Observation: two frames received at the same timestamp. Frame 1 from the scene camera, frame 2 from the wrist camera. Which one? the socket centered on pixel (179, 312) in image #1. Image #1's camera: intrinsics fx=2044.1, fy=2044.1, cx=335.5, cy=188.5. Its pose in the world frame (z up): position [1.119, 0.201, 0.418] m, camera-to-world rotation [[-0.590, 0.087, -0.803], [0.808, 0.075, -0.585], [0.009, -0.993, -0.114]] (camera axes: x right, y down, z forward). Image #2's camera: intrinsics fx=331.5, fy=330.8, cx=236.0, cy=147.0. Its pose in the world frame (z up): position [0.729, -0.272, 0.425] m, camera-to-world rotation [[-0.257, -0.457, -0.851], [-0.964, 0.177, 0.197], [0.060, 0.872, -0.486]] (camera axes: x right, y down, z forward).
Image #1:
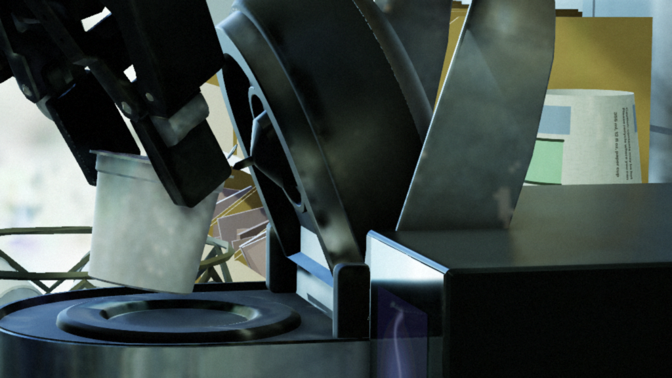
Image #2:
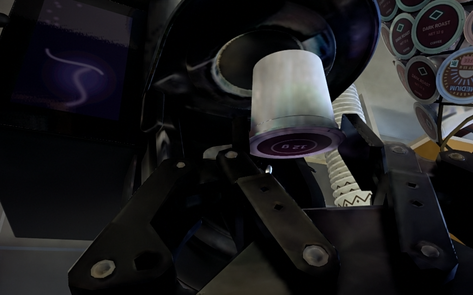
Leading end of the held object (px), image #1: (139, 285)
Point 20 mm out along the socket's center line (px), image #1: (179, 255)
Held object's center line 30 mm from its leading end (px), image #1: (155, 201)
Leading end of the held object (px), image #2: (286, 68)
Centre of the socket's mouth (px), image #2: (260, 67)
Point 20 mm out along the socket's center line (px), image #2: (264, 95)
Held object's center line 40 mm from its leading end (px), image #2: (293, 137)
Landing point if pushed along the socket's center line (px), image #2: (284, 56)
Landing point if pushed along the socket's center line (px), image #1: (139, 309)
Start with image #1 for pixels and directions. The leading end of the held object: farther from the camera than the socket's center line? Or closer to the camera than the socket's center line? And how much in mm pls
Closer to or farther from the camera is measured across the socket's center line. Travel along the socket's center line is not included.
Farther, 6.2 mm
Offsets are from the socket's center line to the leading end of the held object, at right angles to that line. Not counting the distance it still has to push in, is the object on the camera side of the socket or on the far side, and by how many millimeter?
On the far side, 6.2 mm.
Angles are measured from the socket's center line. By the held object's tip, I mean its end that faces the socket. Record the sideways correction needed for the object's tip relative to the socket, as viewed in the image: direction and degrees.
Right, 10°
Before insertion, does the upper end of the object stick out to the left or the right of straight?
right
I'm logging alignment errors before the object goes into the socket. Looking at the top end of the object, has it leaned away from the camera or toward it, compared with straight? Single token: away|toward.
away
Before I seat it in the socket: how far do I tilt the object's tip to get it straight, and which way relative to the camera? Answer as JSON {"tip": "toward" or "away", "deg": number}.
{"tip": "away", "deg": 5}
